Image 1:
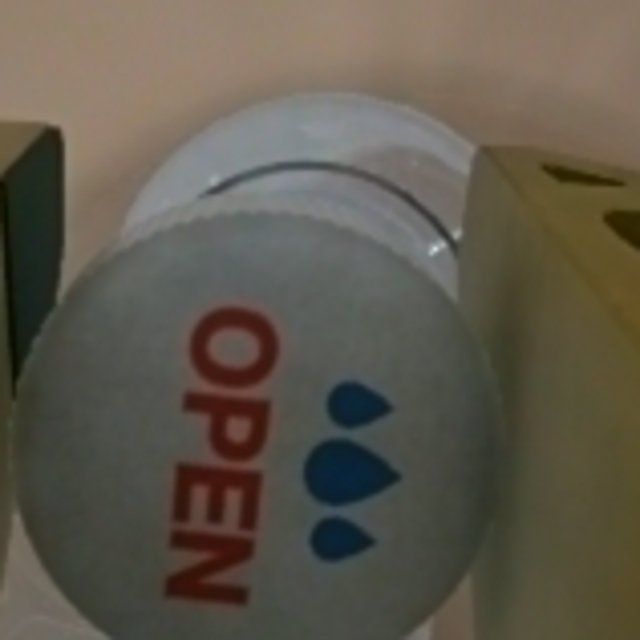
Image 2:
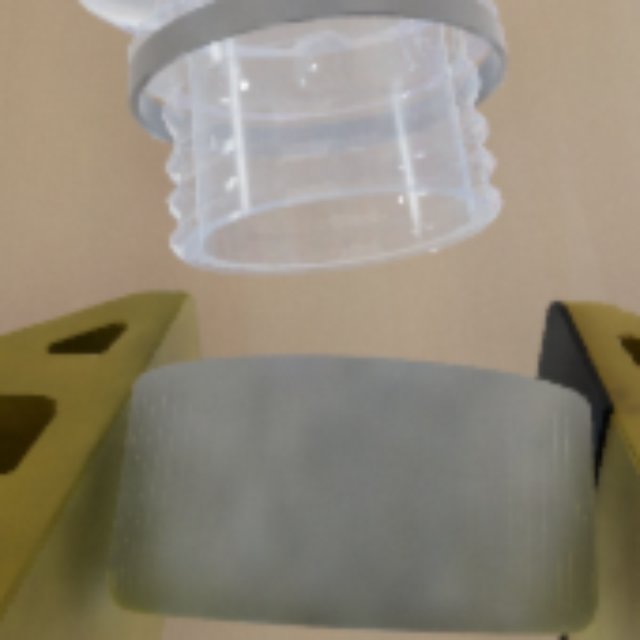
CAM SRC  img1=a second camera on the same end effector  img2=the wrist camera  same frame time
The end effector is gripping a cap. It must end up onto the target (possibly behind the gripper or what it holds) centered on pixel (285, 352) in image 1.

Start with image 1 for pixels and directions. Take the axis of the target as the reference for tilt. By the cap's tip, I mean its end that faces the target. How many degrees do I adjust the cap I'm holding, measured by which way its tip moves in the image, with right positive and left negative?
10°
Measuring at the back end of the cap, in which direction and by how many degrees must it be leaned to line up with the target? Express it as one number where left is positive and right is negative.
+10°
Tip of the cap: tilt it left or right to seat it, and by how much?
Right by 10°
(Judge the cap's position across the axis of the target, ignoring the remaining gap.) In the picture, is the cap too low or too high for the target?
It's too low in the picture.
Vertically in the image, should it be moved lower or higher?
Higher
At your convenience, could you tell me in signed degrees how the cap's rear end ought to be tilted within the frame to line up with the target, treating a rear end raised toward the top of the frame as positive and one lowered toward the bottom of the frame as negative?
+5°
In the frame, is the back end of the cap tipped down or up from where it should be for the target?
down
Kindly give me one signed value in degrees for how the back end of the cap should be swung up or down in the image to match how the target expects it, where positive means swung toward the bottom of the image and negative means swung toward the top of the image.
-5°
